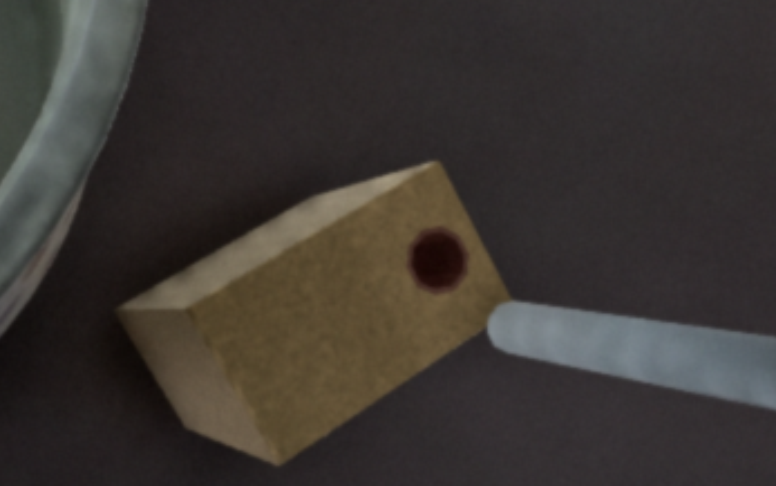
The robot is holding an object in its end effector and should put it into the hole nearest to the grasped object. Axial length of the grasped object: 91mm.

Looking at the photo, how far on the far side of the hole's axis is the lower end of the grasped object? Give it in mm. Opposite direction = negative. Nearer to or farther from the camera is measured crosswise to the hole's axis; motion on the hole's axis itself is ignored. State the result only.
8.5
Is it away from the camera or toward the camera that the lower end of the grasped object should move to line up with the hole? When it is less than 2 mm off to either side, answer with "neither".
Toward
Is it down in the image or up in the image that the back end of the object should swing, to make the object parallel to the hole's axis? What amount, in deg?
Up, 5 degrees
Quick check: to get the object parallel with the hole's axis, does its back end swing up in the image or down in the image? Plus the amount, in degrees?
Up, 5 degrees
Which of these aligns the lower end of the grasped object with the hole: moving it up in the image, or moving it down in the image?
Up
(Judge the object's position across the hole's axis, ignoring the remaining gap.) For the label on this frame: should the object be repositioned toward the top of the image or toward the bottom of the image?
Top
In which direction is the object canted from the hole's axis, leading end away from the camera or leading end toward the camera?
Toward
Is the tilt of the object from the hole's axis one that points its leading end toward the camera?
Yes
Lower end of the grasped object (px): [506, 326]
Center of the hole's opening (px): [438, 260]
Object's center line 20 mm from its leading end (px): [602, 343]
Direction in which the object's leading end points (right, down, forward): [-0.51, -0.08, 0.86]
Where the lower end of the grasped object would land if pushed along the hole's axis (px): [503, 326]
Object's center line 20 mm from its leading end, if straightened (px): [592, 327]
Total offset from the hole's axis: 11.9 mm
